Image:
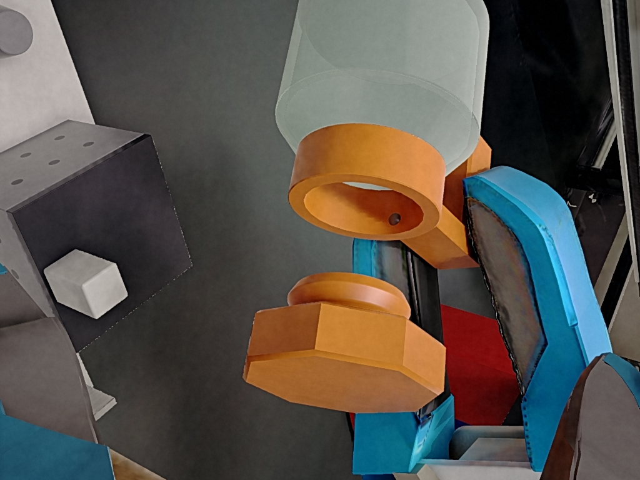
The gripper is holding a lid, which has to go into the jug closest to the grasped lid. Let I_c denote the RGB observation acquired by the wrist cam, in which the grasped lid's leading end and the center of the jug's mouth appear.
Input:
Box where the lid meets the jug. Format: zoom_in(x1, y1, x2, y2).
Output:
zoom_in(190, 130, 540, 480)
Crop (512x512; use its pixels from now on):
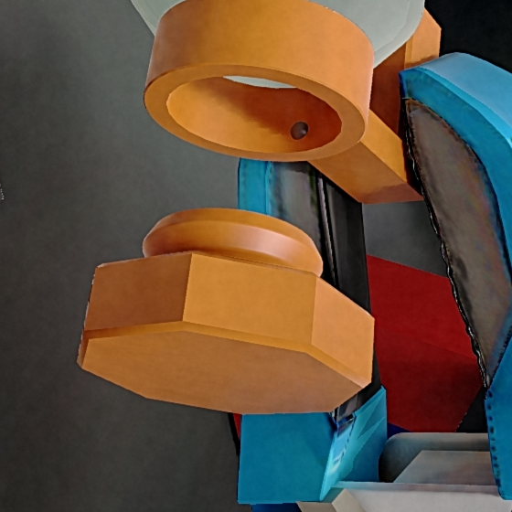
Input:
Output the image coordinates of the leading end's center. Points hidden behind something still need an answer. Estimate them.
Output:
[233, 243]
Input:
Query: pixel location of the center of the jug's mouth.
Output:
[253, 117]
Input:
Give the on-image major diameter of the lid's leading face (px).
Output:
172 px
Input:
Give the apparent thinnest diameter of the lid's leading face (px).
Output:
66 px
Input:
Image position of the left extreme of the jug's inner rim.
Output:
[166, 104]
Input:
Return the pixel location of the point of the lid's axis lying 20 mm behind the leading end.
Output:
[219, 359]
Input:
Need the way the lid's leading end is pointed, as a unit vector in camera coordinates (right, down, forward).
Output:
[0.13, -0.88, 0.45]
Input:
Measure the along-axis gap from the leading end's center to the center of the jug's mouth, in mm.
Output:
24.3 mm
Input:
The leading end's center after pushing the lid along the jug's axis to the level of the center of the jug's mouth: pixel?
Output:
[253, 112]
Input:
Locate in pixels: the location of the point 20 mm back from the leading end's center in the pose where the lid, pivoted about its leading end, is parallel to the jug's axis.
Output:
[215, 361]
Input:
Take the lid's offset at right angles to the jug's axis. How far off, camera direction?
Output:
2.0 mm too close to the camera.
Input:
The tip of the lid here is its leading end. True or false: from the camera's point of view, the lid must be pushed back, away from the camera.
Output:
True
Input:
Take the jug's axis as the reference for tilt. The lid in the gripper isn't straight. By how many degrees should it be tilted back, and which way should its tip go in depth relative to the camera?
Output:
5.5°, tip toward the camera
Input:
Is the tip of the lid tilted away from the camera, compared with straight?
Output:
Yes
